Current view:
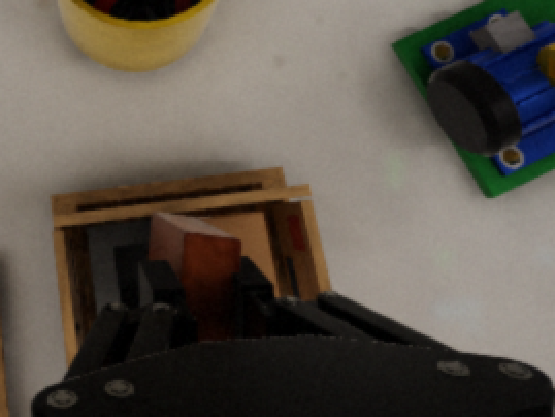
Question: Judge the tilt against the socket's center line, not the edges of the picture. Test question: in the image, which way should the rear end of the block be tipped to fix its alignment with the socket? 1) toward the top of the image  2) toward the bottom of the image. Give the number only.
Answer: 1
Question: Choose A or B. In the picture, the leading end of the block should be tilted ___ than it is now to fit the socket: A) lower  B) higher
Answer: A
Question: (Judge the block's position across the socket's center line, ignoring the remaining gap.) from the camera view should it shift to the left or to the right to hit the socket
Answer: to the left
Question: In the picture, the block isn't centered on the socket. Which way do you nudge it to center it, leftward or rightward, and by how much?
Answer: Leftward, 9 mm
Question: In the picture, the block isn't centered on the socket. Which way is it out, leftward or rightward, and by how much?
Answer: Rightward, 9 mm
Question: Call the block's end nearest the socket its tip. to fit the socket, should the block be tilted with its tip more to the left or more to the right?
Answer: right
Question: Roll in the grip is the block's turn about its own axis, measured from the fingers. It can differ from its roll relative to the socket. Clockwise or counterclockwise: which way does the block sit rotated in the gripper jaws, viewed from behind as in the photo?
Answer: Clockwise
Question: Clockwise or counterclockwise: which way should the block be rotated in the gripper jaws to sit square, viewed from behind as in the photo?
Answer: Counterclockwise
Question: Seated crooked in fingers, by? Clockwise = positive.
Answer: +10°
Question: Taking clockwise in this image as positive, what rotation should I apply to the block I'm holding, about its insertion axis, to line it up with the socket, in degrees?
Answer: -14°
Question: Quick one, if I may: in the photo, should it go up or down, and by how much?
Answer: Down, 11 mm
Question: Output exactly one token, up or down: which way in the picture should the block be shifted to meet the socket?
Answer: down
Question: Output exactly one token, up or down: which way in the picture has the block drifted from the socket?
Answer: up
